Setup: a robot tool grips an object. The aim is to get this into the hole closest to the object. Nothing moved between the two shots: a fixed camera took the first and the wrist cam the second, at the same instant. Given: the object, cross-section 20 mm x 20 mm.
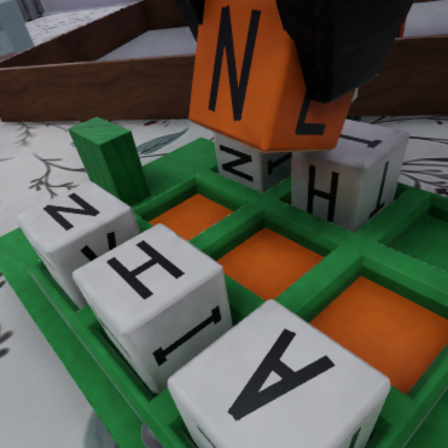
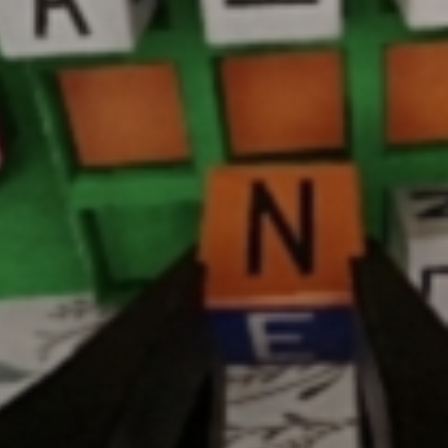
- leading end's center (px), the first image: (261, 136)
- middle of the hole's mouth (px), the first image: (266, 249)
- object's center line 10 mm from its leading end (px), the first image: (275, 73)
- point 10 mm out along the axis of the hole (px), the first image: (264, 213)
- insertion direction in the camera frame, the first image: [0.13, 0.69, 0.71]
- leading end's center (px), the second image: (286, 201)
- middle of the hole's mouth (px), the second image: (284, 114)
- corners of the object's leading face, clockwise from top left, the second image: (207, 161), (357, 158), (353, 235), (225, 238)
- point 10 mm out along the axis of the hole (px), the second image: (285, 142)
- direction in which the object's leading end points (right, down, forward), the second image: [0.00, -0.74, 0.67]
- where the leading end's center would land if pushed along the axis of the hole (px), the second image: (284, 115)
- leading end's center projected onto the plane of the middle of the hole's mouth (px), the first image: (266, 248)
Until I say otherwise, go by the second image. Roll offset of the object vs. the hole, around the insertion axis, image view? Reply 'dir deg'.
cw 2
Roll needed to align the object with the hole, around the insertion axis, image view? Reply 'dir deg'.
ccw 2
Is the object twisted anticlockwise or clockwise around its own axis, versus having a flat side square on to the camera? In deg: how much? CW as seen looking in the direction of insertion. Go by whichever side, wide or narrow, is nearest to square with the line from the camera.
anticlockwise, 3 deg
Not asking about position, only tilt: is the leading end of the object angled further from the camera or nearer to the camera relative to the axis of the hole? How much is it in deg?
nearer, 21 deg
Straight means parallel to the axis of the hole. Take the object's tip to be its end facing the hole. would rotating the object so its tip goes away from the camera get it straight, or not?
yes
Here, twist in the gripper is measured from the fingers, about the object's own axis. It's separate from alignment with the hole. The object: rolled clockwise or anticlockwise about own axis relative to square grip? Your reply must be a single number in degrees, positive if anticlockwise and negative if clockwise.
-1
